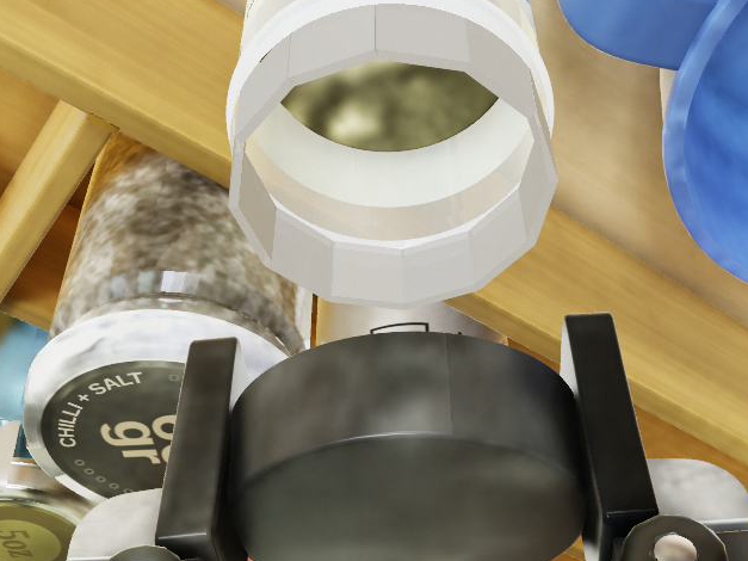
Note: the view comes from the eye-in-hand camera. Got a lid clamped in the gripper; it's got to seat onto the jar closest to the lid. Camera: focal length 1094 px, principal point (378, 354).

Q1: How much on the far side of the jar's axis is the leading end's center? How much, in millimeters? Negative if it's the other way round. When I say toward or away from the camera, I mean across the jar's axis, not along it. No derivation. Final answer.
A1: 29.9

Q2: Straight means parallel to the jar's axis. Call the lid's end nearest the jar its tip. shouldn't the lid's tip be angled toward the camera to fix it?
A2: no
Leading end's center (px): (404, 432)
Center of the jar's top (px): (391, 194)
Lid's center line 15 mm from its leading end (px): (408, 525)
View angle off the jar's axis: 39°
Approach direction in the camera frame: [-0.01, -0.74, 0.67]
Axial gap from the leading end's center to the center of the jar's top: 17.9 mm
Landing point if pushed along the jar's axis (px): (401, 342)
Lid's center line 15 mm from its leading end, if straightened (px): (406, 518)
